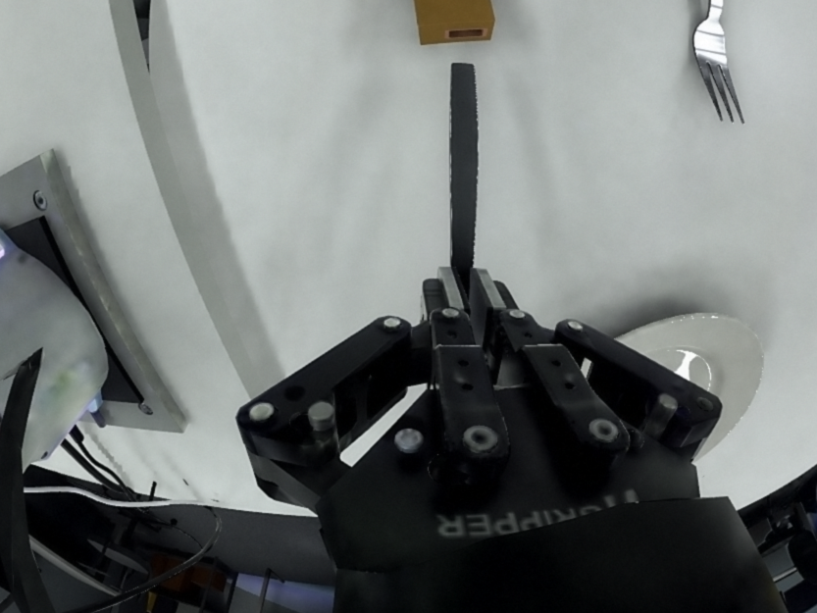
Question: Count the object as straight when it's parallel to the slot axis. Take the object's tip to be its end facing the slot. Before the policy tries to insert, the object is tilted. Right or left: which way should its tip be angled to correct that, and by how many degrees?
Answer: Left, 6.6 degrees
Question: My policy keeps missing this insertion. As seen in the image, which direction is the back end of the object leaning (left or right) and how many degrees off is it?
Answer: Left, 6.6 degrees
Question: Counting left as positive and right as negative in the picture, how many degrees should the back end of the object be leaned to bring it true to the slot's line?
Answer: -6.6°
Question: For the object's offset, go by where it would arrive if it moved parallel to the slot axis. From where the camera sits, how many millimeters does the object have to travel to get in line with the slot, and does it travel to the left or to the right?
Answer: 4 mm, to the right
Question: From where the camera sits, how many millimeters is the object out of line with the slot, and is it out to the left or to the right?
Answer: 4 mm, to the left
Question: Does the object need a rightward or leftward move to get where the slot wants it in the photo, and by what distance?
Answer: Rightward, 4 mm
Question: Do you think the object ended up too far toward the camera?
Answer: No
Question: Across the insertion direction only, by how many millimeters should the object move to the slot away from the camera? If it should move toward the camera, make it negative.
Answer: -3 mm
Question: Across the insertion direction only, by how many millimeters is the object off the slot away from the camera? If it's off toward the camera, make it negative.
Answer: +3 mm
